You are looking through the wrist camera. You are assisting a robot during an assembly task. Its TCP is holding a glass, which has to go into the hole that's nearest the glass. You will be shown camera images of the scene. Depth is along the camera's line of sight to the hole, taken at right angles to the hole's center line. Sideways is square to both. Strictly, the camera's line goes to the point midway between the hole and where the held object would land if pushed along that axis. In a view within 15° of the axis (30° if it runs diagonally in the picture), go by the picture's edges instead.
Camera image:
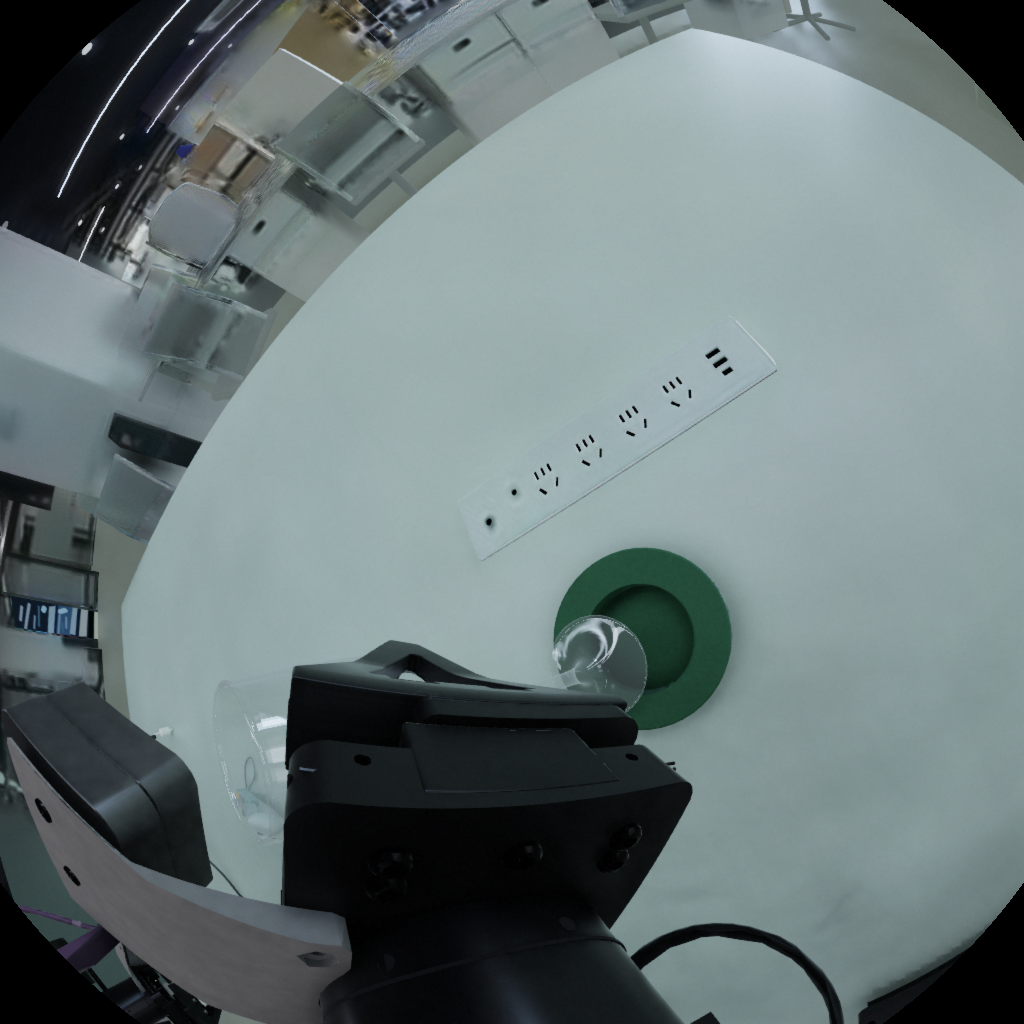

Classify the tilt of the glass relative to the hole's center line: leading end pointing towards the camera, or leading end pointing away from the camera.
Towards
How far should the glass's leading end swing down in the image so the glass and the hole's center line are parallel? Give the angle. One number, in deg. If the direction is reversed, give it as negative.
1
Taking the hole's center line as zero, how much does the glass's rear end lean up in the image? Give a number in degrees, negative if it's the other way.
-1
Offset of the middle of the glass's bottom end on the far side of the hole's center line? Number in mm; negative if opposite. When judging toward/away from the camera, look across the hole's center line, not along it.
26.5
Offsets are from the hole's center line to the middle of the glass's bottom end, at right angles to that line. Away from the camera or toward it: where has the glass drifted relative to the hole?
Away from it
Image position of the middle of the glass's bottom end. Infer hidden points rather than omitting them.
(597, 668)
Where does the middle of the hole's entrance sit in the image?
(637, 640)
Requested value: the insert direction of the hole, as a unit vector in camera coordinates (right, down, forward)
[0.50, 0.20, 0.84]
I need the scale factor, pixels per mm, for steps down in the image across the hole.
1.5
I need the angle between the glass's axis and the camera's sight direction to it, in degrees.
28
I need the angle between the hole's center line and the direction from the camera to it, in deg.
14
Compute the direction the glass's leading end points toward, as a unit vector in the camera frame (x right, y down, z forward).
[0.61, 0.13, 0.78]
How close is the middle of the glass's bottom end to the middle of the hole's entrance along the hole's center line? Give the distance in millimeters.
Unclear when looking along the axis: probably 4 to 34 mm. A look from the side would settle it.
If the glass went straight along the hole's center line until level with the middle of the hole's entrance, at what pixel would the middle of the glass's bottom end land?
(605, 665)
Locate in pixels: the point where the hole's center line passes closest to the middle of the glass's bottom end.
(631, 641)
